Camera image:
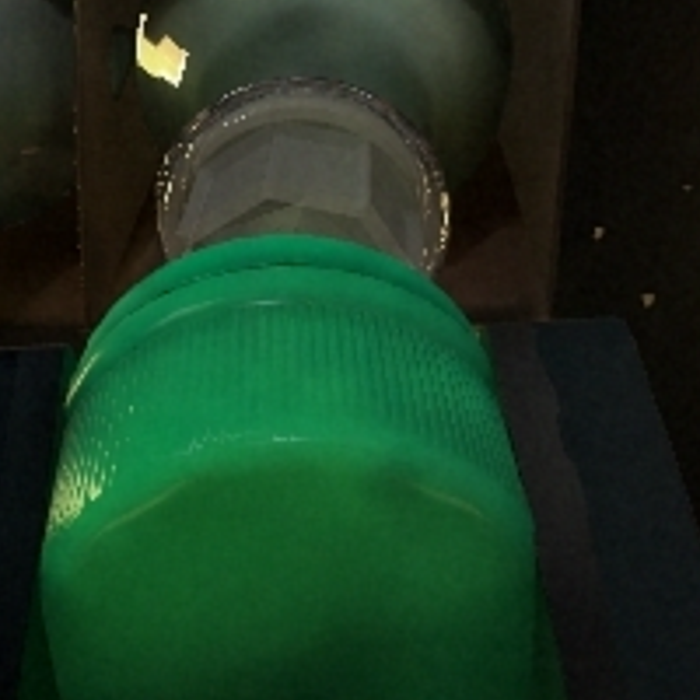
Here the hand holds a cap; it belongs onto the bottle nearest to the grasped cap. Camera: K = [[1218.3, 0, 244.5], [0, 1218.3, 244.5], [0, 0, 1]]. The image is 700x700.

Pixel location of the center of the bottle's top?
(290,305)
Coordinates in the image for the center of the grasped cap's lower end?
(282,417)
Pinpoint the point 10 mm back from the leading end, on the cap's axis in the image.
(289,533)
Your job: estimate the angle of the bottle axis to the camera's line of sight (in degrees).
27.2
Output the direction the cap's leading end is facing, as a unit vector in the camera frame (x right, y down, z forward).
[-0.01, -0.49, 0.87]
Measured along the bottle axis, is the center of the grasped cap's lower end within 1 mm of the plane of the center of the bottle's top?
no
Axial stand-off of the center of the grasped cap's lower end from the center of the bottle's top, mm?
22.9 mm
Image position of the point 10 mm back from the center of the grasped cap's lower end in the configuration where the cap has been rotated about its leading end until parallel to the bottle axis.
(270,520)
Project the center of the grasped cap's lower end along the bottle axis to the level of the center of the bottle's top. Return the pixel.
(301,256)
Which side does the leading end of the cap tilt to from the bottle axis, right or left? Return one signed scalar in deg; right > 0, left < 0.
-5.9
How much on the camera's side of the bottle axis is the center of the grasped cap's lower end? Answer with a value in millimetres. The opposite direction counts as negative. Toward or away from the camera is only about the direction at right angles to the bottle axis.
4.3
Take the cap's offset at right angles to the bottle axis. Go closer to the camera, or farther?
Farther.
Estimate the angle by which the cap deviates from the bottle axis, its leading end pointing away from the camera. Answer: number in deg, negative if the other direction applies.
-4.2
